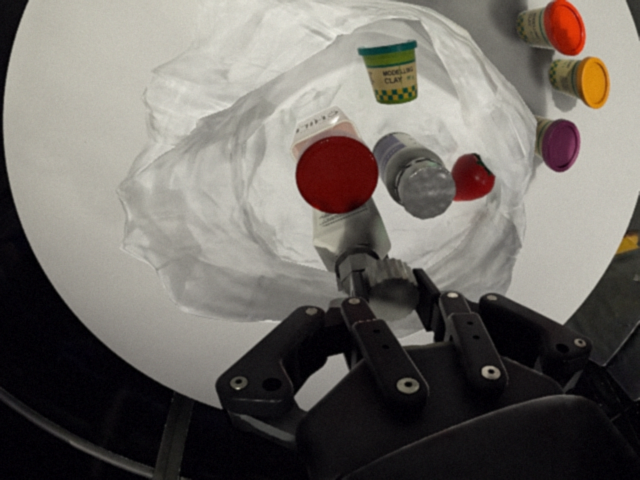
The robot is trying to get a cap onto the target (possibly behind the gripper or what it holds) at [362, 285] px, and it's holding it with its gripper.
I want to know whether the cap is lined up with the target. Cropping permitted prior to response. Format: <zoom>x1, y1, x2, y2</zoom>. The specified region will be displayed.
<zoom>310, 200, 450, 340</zoom>
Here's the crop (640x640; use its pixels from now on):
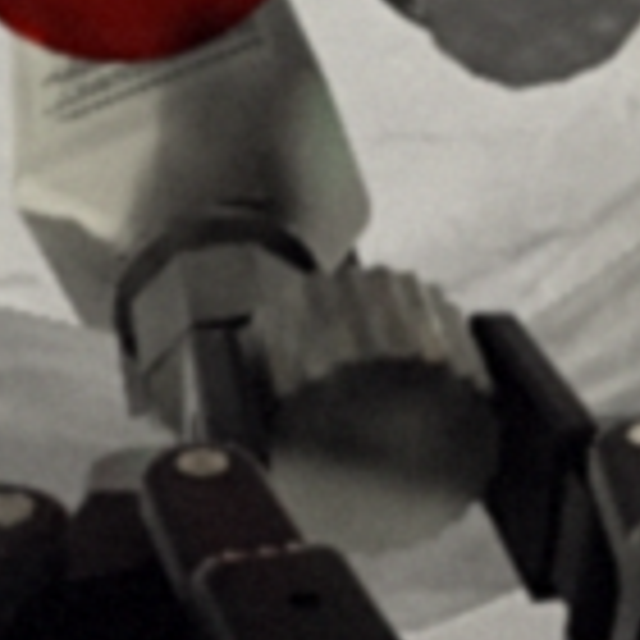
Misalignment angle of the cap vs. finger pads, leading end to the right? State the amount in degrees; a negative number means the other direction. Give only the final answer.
-1
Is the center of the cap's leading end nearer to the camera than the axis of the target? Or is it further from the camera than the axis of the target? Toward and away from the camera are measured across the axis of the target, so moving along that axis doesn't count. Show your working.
Leading end at [349, 371], target at [238, 389]
Gap along the axis ≈ 8.4 mm
Pushed straight on, it lands at [336, 330]
Its miss has a component of 29.8 px nearer to the camera
Scale that way ≈ 5.4 px/mm
Offset = 29.8 / 5.4 = 5.5 mm
Answer: Nearer
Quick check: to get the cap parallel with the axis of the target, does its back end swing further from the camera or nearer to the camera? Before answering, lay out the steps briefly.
Leading end at [349, 371]
10 mm back along its center line: [363, 418]
If it were straight, that would be at [366, 424]
The difference has a component of 5.9 px nearer to the camera
At about 5.59 px/mm, that's 5.9 / 5.59 = 1.1 mm
Its back end leans asin(1.1 / 10) = 6° that way, so its leading end points further from the camera
Answer: Further
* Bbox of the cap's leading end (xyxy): [223, 262, 472, 468]
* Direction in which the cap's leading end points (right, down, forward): [0.02, -0.46, 0.89]
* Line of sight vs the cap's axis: 38°
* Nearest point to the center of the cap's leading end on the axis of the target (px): [246, 430]
